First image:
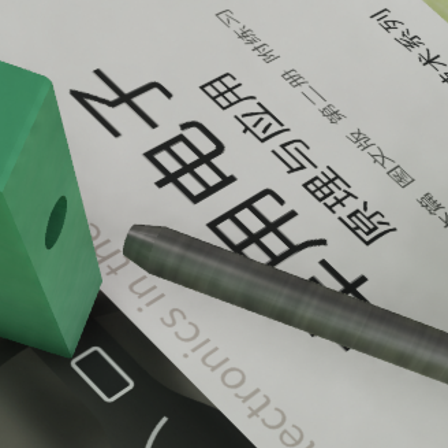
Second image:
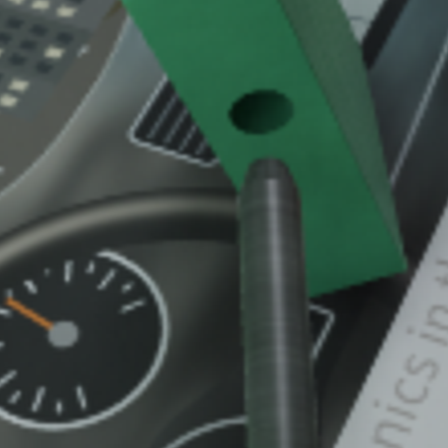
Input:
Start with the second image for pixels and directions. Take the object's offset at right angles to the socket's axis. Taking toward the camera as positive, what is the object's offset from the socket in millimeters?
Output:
1.7 mm
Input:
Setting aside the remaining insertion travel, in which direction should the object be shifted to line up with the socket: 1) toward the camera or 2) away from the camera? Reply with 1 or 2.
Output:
2
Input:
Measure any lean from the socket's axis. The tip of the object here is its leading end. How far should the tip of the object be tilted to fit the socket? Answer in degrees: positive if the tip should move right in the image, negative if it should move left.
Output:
-4°
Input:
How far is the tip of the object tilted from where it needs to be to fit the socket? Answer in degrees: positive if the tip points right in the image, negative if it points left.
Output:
+4°
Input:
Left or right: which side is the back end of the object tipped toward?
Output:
Left
